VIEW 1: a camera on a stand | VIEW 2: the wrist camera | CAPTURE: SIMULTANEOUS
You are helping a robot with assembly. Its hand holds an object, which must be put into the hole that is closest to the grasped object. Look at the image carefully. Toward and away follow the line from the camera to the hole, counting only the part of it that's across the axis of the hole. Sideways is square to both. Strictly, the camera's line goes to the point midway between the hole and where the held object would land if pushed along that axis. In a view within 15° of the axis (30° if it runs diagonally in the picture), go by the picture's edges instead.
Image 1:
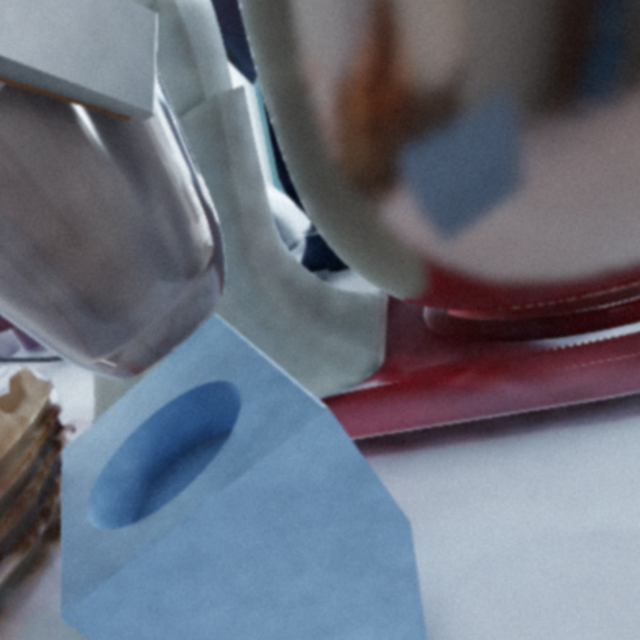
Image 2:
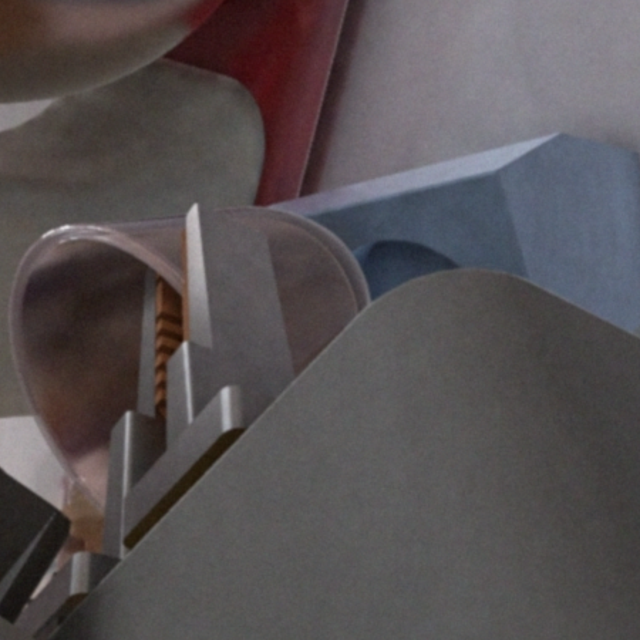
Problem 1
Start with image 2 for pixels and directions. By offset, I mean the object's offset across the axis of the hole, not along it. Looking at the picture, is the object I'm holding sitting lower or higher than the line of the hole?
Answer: higher
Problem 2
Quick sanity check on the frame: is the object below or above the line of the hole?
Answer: Above
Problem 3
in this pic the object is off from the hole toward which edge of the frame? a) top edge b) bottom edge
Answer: a
